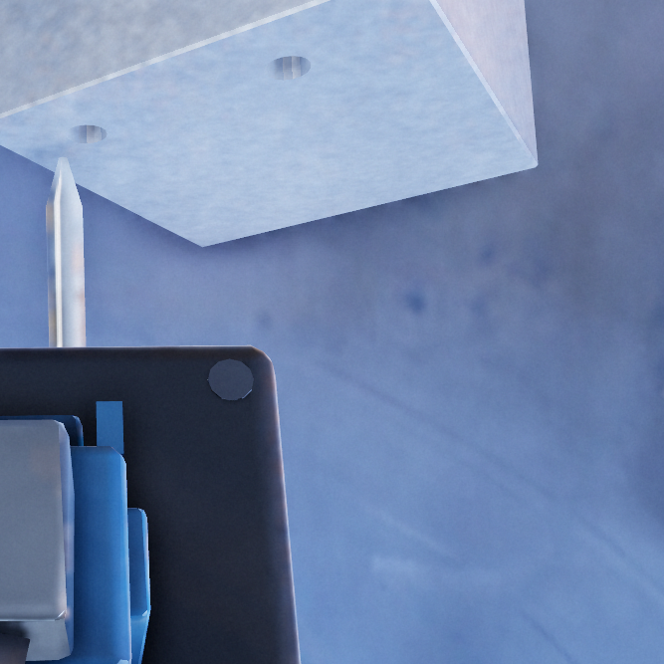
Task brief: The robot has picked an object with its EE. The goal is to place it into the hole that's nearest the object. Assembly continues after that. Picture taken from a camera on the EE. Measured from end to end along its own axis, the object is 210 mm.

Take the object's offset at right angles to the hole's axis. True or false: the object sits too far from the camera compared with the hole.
True

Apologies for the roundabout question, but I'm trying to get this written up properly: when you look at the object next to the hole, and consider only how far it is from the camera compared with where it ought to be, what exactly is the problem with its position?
It's too far from the camera

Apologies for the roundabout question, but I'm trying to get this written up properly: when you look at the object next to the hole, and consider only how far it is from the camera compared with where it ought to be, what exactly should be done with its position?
Move it closer to the camera

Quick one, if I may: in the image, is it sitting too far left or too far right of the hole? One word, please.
left

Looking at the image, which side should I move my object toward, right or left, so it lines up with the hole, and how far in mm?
Right, 4 mm

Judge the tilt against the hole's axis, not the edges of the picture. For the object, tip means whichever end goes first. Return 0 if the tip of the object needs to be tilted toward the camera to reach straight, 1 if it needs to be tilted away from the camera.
1
